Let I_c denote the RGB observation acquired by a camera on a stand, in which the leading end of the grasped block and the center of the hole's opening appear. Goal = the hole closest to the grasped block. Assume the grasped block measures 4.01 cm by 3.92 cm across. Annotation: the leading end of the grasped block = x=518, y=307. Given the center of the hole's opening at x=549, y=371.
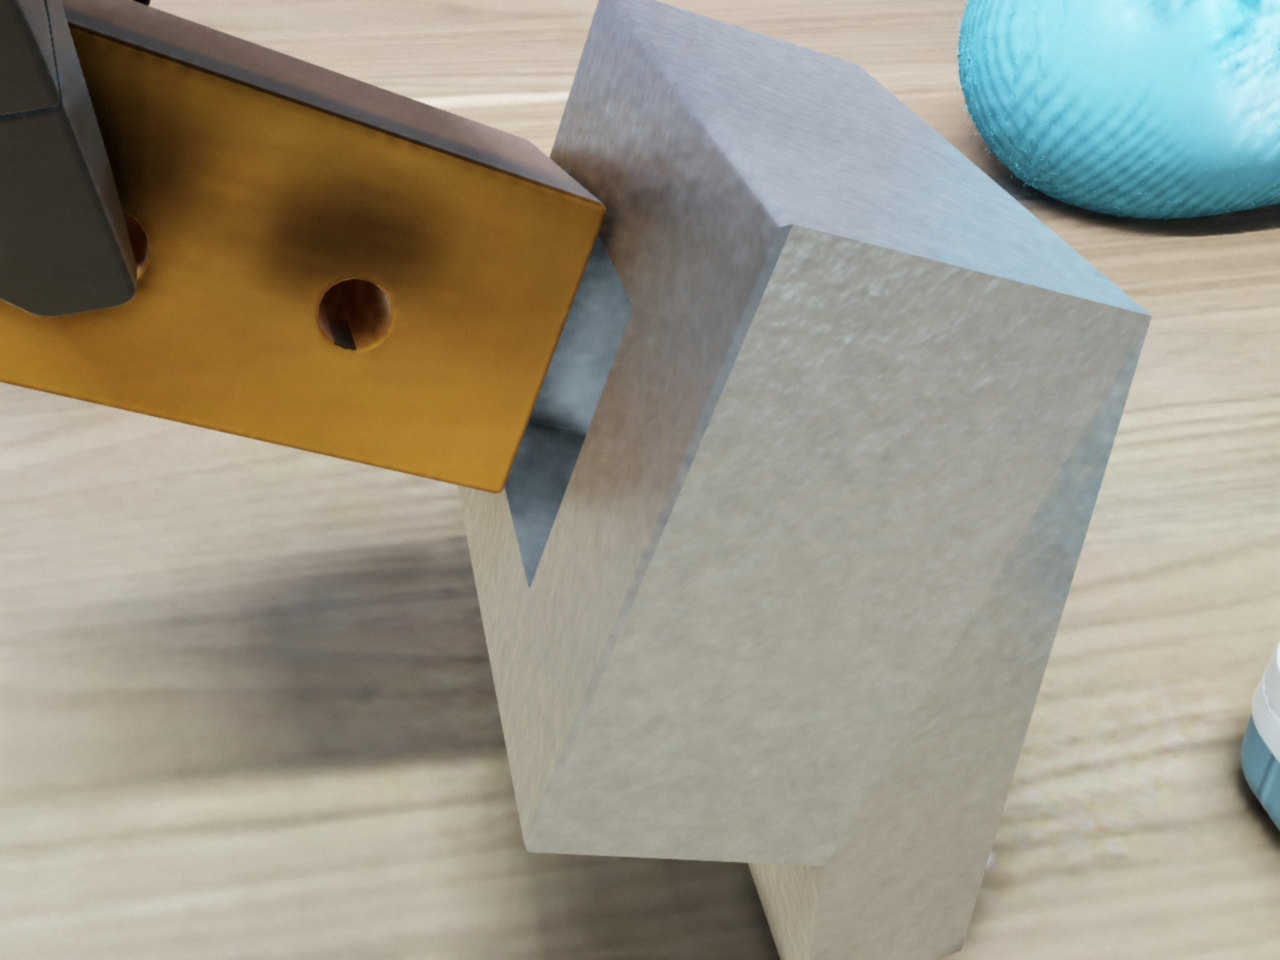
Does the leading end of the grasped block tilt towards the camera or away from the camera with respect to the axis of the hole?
away
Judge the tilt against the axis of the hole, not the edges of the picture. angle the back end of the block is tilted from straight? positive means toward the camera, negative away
+3.0°
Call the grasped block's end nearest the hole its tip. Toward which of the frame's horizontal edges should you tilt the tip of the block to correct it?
Toward the top edge
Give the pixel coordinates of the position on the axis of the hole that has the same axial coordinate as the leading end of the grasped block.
x=527, y=367
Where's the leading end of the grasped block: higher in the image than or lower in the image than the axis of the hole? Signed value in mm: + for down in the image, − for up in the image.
-7
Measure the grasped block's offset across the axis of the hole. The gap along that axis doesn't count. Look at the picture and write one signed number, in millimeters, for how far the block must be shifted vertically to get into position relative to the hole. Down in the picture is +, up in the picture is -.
+7 mm
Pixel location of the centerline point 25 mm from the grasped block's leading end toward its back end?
x=339, y=255
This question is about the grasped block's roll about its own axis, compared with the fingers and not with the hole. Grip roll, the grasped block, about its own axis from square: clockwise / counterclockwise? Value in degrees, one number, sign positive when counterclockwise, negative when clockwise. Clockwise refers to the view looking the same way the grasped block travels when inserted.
+28.2
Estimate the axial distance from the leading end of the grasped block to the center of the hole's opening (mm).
3
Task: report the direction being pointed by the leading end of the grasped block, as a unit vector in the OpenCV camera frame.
[0.88, 0.21, 0.42]
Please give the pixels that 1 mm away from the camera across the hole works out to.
2.2
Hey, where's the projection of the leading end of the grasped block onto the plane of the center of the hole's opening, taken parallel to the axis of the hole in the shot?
x=538, y=311
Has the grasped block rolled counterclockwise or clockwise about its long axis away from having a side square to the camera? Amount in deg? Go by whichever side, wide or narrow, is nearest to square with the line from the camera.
13.4° clockwise
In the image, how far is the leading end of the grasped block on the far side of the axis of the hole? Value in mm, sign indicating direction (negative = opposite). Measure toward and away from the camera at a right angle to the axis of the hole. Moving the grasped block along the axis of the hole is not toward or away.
+10
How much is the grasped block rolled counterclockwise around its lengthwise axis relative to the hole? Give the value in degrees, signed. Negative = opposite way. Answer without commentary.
+9.9
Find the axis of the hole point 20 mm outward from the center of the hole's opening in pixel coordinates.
x=397, y=341
